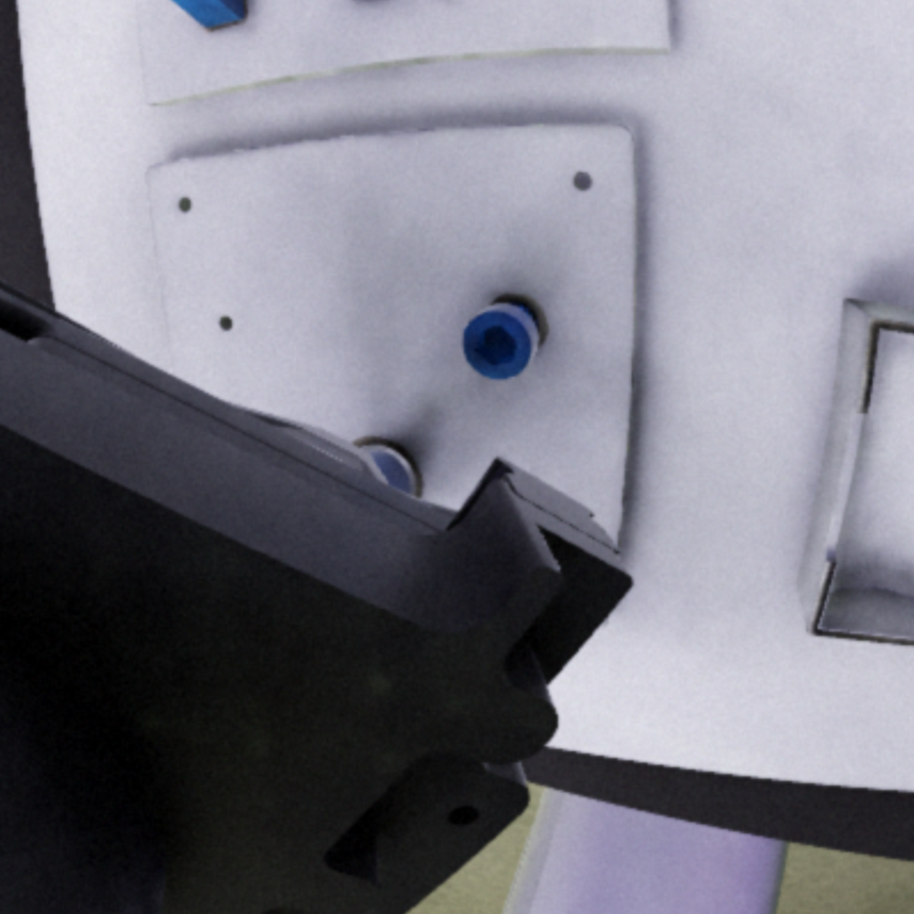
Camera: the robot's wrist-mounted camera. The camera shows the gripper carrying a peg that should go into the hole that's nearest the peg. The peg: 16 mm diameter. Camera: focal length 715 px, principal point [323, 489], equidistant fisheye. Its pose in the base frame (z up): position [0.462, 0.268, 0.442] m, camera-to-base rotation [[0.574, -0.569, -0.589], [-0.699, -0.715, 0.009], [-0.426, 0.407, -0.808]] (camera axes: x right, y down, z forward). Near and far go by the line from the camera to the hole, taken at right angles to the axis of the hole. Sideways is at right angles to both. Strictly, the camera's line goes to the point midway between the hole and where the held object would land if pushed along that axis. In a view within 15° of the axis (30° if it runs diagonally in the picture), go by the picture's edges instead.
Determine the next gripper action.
Swing the peg's tail end 14° to the right and 11° away from the viewer, pivoting on its leading end. Move the peg 0.05 cm to the left and 0.27 cm away from the viewer. Then push it straight in.
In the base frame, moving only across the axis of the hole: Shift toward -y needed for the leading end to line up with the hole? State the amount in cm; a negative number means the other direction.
-0.03
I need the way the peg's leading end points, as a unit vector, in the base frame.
[-0.17, -0.25, -0.95]
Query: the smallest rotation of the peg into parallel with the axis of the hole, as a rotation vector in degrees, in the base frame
[14, -10, 0]
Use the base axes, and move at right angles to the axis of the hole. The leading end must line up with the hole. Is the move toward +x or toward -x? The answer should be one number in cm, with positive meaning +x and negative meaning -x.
-0.27
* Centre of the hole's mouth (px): [379, 480]
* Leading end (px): [377, 486]
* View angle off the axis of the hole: 32°
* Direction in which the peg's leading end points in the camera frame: [0.48, -0.11, 0.87]
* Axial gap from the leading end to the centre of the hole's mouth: 0.64 cm
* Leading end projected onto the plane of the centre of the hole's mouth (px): [387, 474]
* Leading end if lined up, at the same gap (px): [369, 491]
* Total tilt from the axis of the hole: 17°
